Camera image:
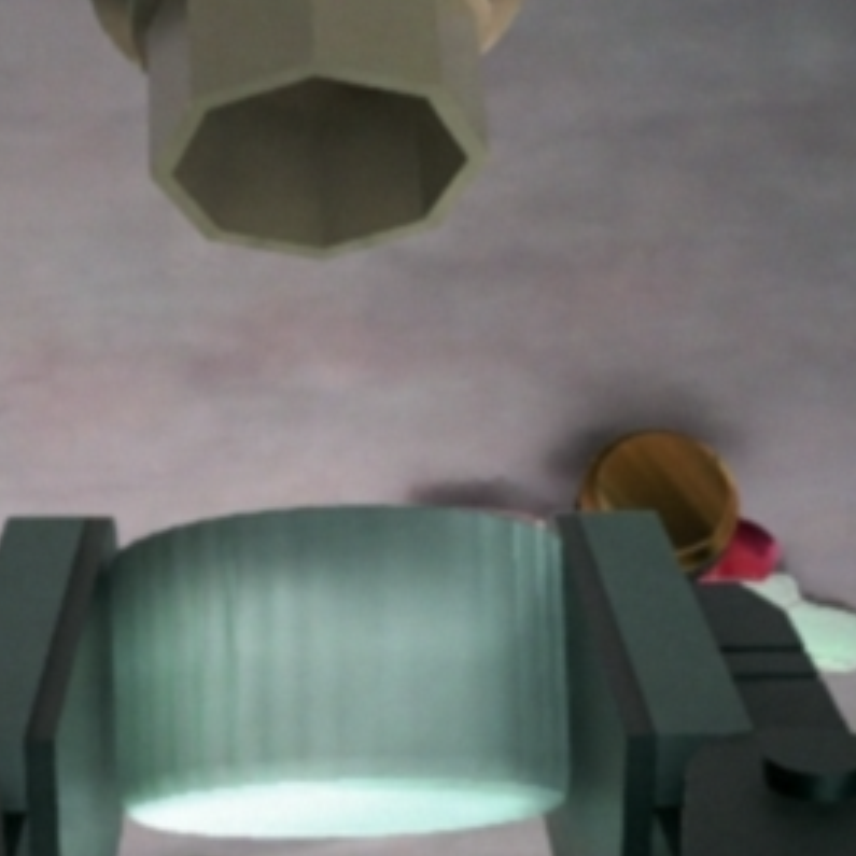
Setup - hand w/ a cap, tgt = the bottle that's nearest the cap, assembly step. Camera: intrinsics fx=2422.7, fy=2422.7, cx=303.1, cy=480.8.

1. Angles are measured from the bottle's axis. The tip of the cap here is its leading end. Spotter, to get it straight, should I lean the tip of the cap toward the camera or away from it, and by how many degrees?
Away from the camera, 13°
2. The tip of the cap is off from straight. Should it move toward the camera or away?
away
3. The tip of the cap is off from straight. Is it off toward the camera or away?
toward
